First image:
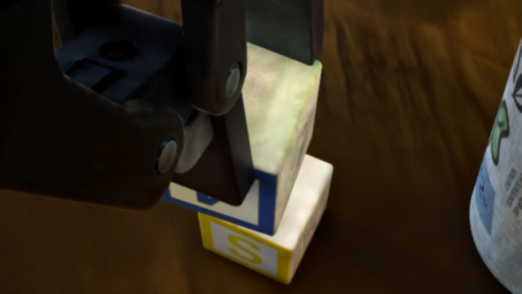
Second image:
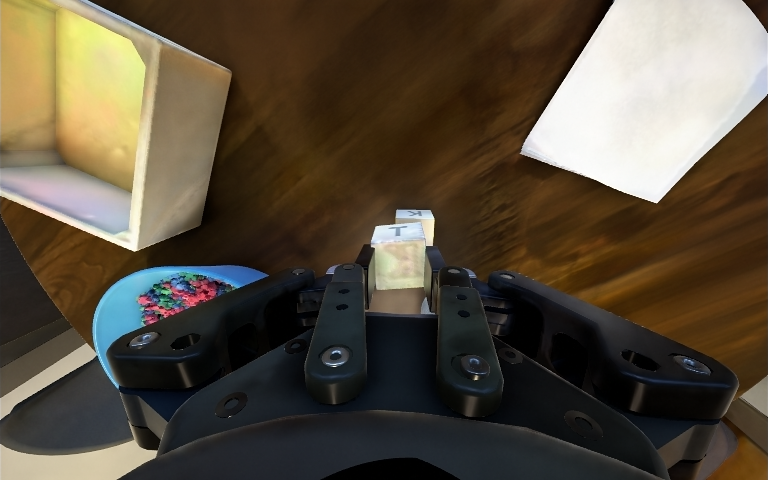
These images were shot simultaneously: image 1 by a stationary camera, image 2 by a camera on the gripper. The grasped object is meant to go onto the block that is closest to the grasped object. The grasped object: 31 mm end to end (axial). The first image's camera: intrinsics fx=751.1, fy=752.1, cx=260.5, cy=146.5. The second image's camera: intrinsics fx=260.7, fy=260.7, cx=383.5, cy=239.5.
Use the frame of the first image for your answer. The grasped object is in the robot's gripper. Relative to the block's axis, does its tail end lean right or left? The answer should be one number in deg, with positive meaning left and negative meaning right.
0
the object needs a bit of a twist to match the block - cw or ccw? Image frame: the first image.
cw
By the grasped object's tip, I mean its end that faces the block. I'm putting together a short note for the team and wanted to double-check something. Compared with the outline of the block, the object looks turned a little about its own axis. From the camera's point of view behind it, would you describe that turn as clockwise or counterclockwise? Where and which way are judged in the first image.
Counterclockwise
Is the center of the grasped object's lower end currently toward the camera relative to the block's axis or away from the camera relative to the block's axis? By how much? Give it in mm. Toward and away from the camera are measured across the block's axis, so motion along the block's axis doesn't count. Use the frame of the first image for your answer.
Toward, 8 mm
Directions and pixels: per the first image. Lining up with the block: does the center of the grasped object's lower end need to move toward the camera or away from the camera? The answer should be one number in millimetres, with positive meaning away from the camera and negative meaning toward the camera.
8
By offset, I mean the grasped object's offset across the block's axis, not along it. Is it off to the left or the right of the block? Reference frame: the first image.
left
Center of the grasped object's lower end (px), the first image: (236, 166)
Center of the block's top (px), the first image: (266, 185)
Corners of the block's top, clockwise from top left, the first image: (242, 125), (335, 163), (292, 251), (195, 208)
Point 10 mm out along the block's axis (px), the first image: (266, 169)
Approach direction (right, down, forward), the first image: [0.00, 0.50, 0.87]
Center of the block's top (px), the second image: (414, 236)
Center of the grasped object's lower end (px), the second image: (399, 245)
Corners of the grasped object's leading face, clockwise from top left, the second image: (374, 225), (421, 221), (423, 263), (380, 267)
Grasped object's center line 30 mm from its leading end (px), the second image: (400, 264)
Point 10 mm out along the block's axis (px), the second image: (414, 241)
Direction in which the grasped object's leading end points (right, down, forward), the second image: [0.06, -0.34, 0.94]
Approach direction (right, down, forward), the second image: [0.06, -0.33, 0.94]
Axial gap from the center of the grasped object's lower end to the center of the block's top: 27 mm
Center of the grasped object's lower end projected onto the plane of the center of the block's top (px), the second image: (400, 232)
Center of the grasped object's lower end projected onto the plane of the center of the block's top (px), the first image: (239, 213)
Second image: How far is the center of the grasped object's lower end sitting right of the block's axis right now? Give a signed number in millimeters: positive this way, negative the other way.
-10
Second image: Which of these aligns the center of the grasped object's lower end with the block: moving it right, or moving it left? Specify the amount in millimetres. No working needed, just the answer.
Right, 10 mm
